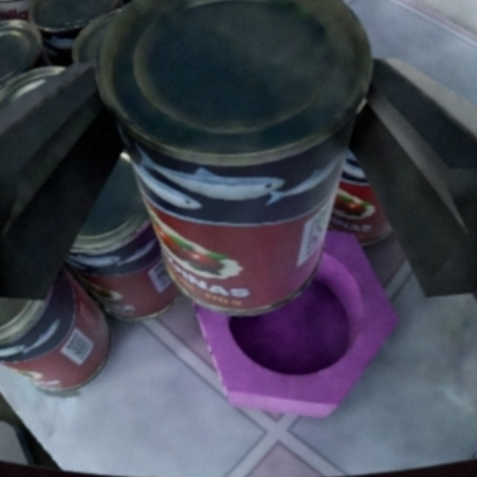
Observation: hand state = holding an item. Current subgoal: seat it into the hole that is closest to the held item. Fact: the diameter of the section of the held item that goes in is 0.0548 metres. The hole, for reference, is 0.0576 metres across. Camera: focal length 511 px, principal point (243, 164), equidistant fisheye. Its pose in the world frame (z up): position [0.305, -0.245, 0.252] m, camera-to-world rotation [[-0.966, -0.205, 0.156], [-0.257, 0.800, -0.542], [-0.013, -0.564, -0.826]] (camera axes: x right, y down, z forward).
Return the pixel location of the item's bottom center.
(242, 238)

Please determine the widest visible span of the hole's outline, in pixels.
137 px

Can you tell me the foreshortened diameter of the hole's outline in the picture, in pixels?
128 px

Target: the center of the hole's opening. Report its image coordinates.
(295, 308)

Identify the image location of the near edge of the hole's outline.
(289, 375)

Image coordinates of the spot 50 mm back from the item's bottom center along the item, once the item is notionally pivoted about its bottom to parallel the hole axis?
(239, 151)

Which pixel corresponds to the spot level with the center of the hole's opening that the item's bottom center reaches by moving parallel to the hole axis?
(244, 289)

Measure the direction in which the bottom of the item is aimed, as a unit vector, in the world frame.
[0.00, -0.01, -1.00]

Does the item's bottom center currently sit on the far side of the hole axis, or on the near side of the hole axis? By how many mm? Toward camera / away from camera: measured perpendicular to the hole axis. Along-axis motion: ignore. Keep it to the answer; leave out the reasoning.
far side, 6.3 mm

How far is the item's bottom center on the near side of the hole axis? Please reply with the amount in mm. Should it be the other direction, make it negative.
-6.3

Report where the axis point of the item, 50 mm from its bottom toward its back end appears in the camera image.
(238, 152)

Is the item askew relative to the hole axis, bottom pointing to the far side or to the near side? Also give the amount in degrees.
far side, 1 degree

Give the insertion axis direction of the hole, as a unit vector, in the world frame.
[0.00, 0.00, -1.00]

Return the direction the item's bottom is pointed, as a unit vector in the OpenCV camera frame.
[0.02, 0.56, 0.83]

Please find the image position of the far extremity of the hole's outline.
(299, 246)

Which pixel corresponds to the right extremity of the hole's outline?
(363, 313)
